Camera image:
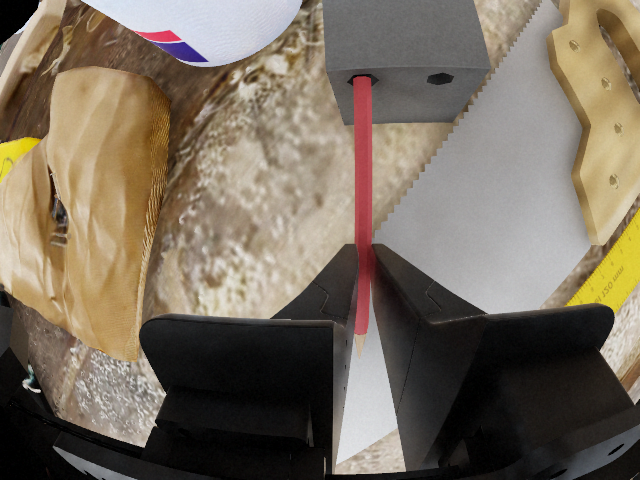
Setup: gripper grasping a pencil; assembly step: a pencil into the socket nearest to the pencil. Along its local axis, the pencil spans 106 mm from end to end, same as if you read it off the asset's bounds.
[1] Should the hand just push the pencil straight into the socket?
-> Not yet. Tilt the pencil's tail end 3 deg right and 11 deg toward the camera, pivoting on its leading end. Move the pencil 3.3 mm away from the camera. Then slide it straight in.
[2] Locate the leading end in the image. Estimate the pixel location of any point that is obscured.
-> [362, 78]
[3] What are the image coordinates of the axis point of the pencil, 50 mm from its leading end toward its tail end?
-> [363, 223]
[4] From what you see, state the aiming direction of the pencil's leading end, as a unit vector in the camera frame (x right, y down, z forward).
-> [-0.01, -0.97, -0.23]
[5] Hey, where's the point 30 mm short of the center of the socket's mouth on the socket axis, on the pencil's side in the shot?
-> [368, 163]
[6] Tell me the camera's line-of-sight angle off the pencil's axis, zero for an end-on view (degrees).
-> 74 deg
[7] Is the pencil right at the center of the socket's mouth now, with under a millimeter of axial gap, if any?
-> Yes
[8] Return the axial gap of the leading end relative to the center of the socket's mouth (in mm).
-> 0.6 mm
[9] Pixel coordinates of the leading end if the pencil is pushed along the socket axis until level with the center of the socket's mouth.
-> [362, 77]
